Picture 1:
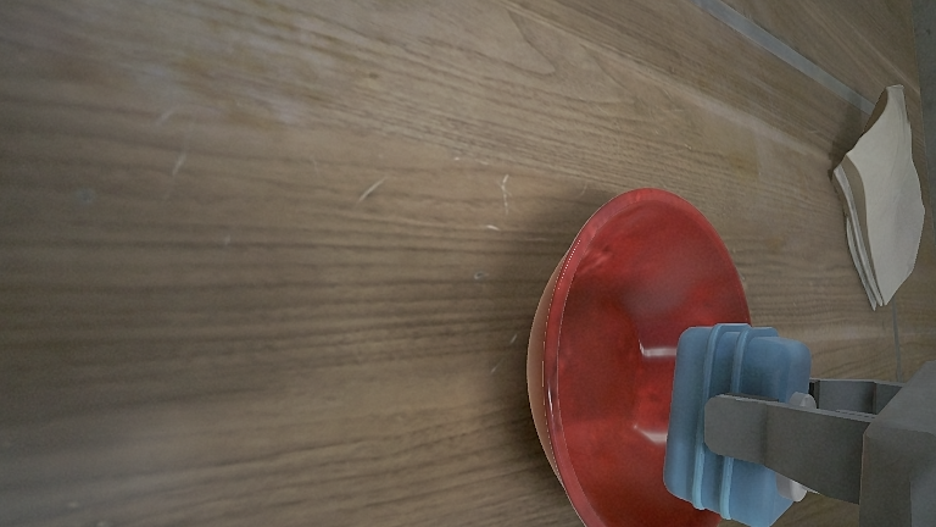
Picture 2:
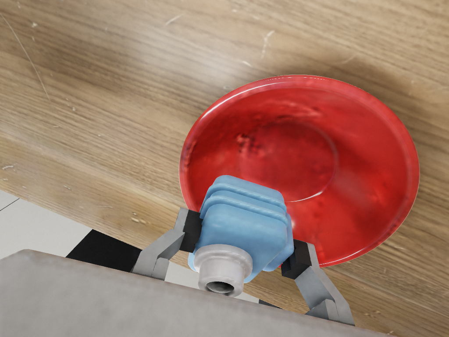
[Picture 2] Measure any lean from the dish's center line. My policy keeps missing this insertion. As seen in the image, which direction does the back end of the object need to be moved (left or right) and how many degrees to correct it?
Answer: Left, 6 degrees

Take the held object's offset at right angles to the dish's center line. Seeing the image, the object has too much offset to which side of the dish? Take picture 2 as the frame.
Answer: The left

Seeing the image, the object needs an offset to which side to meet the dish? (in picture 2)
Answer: The right

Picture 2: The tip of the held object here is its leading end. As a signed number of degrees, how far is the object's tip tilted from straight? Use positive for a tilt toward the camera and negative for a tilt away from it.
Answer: +12°
